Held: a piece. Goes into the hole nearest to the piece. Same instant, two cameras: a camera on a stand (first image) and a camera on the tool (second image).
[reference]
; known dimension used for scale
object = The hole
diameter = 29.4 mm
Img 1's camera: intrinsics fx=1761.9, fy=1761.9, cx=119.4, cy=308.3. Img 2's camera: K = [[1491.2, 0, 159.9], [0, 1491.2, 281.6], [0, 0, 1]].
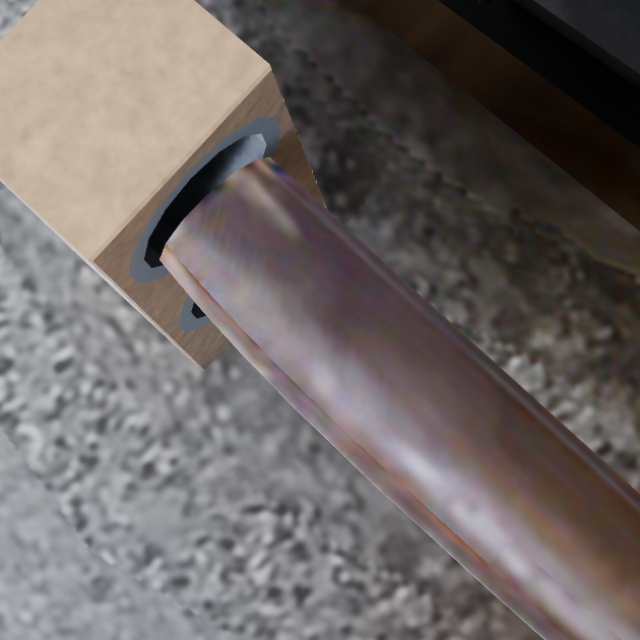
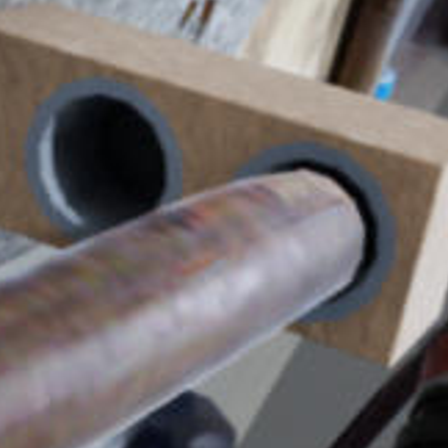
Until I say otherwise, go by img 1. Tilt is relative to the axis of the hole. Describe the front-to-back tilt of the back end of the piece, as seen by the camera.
Leaning away from the camera
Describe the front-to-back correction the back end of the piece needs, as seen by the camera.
Leaning toward the camera
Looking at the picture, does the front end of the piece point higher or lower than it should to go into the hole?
higher
